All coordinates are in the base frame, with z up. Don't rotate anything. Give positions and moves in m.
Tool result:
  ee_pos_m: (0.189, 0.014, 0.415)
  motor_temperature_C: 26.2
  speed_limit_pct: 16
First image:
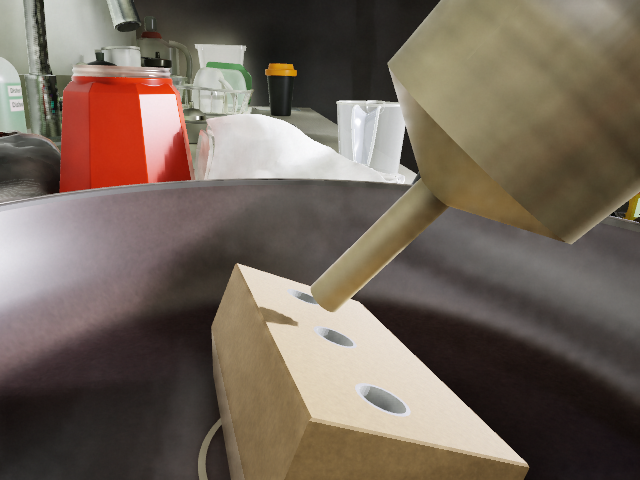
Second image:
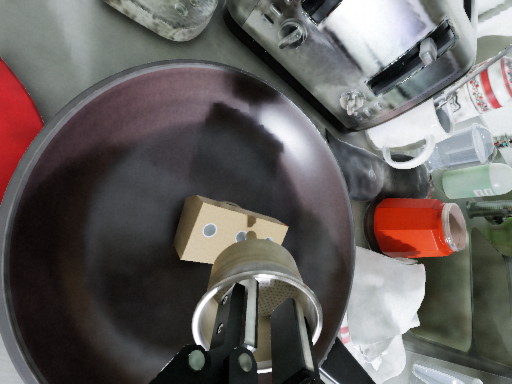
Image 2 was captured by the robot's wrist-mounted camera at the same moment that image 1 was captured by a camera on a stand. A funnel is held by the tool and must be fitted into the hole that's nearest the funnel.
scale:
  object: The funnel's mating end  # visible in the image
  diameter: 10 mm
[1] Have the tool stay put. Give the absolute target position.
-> (0.189, 0.014, 0.415)
